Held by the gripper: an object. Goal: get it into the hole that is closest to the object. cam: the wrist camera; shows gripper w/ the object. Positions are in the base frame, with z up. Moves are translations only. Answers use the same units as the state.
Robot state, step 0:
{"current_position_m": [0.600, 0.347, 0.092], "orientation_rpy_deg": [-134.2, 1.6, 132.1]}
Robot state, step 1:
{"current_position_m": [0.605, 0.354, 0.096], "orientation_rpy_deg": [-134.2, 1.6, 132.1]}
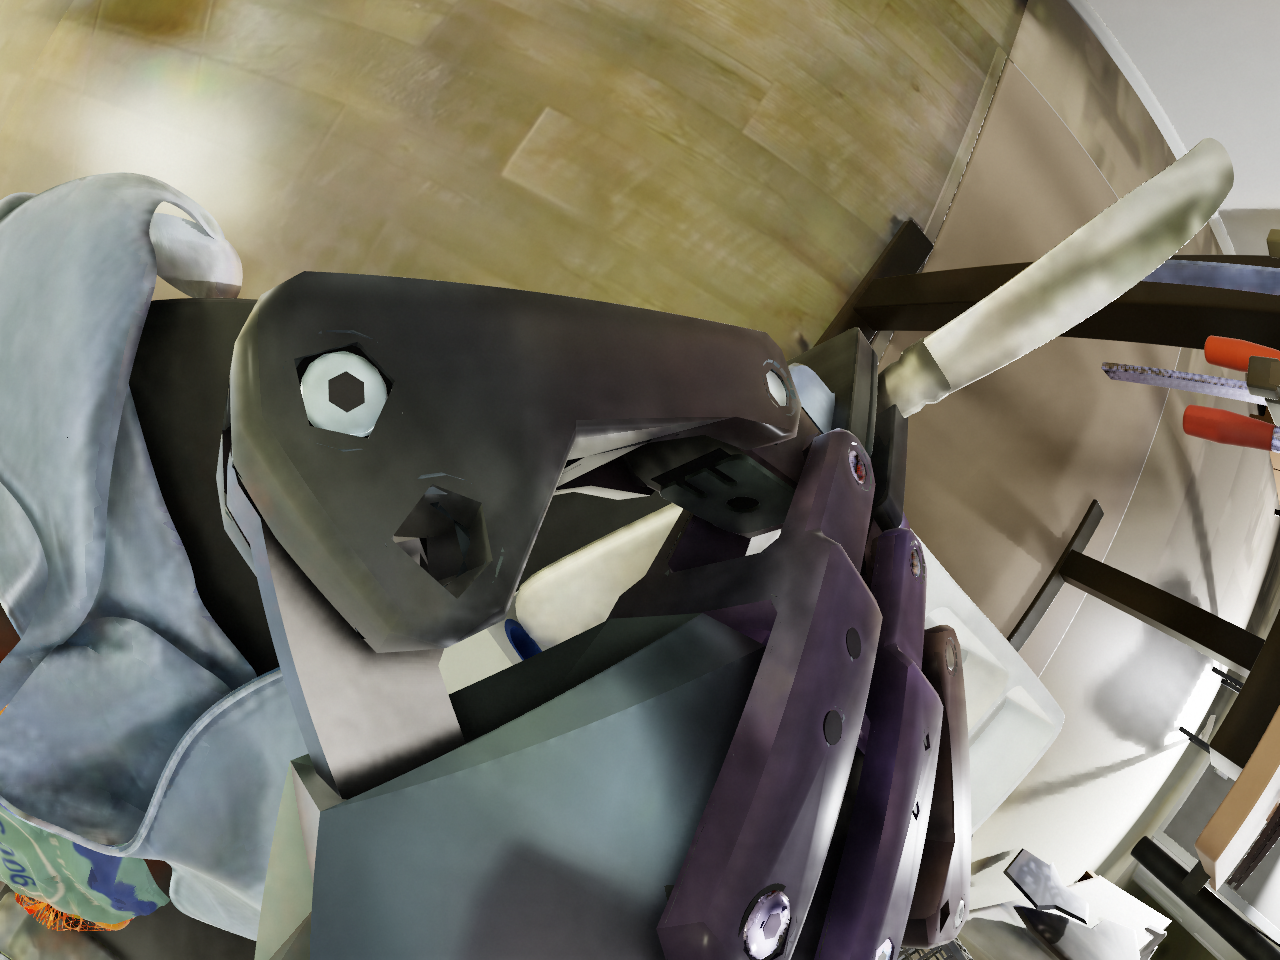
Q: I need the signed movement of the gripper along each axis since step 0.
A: [0.005, 0.007, 0.004]
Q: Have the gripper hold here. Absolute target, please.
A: [0.605, 0.354, 0.096]
